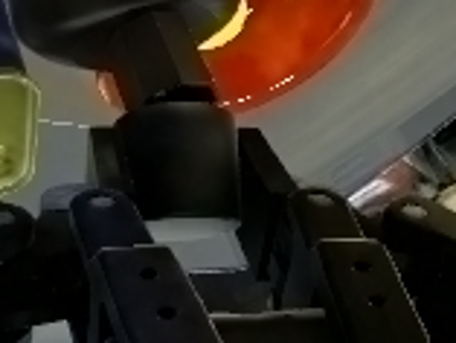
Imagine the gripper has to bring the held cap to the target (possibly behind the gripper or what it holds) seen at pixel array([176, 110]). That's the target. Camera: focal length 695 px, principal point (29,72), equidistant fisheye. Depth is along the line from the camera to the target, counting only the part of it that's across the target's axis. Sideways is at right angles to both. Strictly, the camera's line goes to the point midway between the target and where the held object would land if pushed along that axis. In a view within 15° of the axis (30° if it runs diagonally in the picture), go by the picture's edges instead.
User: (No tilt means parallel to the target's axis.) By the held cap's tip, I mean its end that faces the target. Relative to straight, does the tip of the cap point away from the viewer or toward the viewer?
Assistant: toward
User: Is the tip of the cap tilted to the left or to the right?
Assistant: The tip is tilted to the right.
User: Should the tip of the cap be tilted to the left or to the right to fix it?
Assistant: The tip should be tilted to the left.
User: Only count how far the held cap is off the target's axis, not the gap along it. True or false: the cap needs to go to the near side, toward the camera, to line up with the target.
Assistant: False
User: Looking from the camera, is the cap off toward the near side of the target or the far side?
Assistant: Near side
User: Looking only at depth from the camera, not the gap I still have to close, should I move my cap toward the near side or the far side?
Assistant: Toward the far side.
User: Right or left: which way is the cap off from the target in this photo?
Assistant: It's off to the left.
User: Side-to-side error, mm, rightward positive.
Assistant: -2 mm
